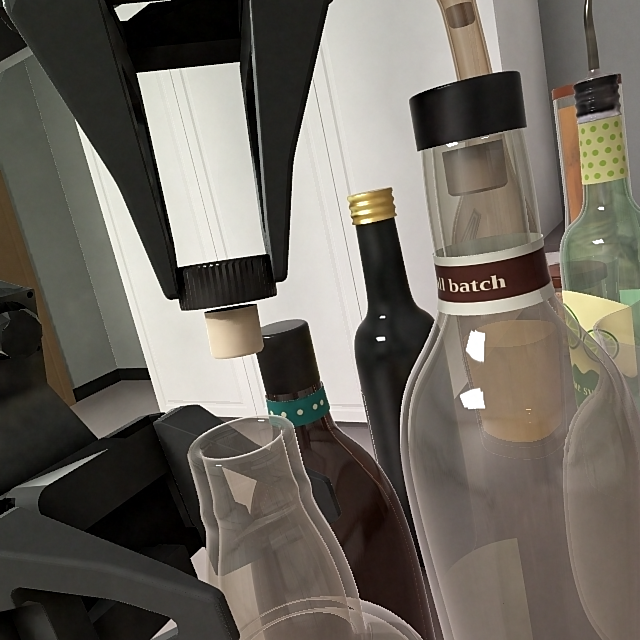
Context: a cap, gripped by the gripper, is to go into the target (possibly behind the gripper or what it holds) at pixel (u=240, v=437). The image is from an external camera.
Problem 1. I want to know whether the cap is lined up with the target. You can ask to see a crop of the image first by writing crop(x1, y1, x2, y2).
crop(110, 220, 400, 510)
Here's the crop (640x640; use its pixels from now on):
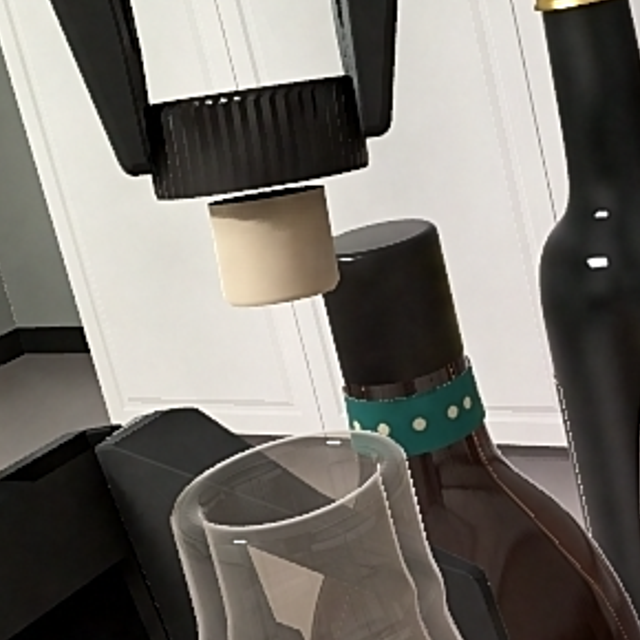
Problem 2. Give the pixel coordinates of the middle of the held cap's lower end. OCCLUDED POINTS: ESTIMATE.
x=283, y=294
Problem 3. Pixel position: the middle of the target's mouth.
x=288, y=480
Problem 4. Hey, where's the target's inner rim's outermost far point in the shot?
x=281, y=448
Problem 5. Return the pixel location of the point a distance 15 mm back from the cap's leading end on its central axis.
x=264, y=183
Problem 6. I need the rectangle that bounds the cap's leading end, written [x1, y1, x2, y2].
[225, 282, 340, 308]
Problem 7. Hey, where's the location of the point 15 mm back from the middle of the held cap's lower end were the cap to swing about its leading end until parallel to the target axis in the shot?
x=255, y=186
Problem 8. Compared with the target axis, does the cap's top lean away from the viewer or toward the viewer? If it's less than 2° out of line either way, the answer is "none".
Away
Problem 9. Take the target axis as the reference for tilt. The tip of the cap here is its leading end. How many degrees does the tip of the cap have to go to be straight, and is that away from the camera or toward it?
6°, away from the camera
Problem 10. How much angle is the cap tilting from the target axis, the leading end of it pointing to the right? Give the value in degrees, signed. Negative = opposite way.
-5
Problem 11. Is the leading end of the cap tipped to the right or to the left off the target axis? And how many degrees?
5° left
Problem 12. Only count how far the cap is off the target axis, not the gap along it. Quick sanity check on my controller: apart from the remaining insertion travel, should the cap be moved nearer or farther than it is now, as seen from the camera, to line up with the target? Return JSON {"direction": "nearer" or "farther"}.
{"direction": "nearer"}
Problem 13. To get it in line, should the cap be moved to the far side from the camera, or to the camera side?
To the camera side, 14 mm.
